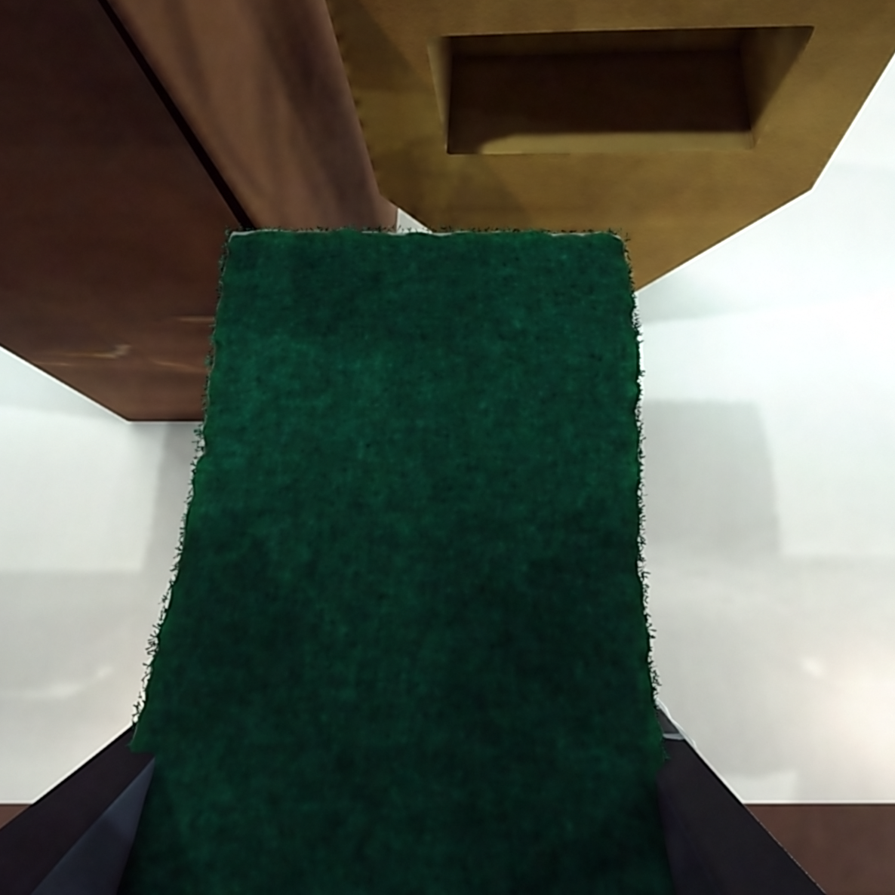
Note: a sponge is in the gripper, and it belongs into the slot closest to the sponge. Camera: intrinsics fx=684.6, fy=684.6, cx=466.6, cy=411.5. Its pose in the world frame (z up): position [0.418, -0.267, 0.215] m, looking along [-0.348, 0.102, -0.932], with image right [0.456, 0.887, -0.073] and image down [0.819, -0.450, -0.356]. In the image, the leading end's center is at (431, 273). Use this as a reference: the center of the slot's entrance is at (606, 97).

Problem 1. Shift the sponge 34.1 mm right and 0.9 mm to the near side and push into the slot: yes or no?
No. Swing the sponge's rear end 4° to the far side, pivoting on its leading end. Twist it 3° counterclockwise, as seen from its rear end. Then make that move, and guide it straight in.
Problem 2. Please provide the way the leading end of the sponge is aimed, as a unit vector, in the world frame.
[-0.88, 0.47, -0.06]
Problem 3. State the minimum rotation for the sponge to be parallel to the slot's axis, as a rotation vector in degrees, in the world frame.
[2, 3, -1]
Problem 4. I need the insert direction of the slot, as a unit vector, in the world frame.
[-0.87, 0.49, 0.00]
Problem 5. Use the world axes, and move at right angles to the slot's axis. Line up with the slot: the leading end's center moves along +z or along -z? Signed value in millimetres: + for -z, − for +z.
-0.7
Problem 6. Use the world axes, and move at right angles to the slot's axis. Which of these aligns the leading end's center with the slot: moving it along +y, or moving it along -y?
+y
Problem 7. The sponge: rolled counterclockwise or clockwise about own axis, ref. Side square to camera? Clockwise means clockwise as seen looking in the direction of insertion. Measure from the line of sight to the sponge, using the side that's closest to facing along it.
Counterclockwise
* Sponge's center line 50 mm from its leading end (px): (416, 531)
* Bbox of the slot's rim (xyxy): [425, 24, 815, 154]
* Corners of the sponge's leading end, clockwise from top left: (225, 218), (628, 221), (599, 318), (273, 314)
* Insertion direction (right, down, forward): [0.04, -0.93, 0.35]
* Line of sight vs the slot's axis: 45°
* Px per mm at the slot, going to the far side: 3.9
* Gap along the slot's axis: 41.2 mm
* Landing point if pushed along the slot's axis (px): (442, 104)
